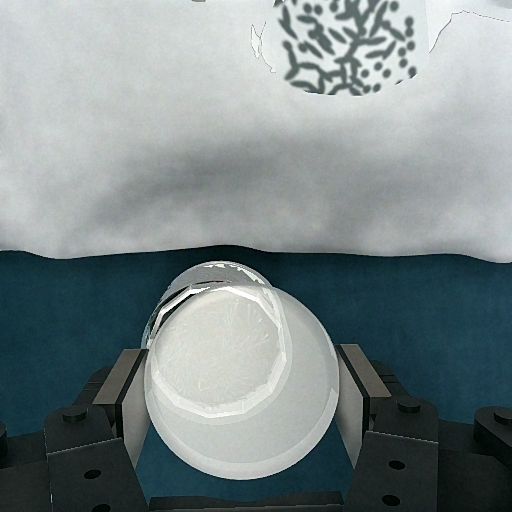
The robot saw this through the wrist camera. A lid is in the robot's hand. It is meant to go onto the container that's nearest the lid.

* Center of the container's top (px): (217, 353)
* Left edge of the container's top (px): (147, 349)
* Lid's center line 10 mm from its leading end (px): (242, 381)
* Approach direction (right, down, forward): [-0.03, -0.18, 0.98]
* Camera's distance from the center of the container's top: 18.2 cm
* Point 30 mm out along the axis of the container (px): (212, 391)
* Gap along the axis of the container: 23.4 mm
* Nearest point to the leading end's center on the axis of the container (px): (213, 382)
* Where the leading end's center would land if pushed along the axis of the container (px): (242, 345)
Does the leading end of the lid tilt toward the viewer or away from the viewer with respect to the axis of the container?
Away
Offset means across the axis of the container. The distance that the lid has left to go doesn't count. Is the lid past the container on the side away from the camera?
No
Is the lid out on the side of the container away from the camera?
No
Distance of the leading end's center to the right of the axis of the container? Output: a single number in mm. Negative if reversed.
8.3
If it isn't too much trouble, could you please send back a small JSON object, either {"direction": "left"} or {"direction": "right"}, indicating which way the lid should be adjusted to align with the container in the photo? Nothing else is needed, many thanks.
{"direction": "left"}
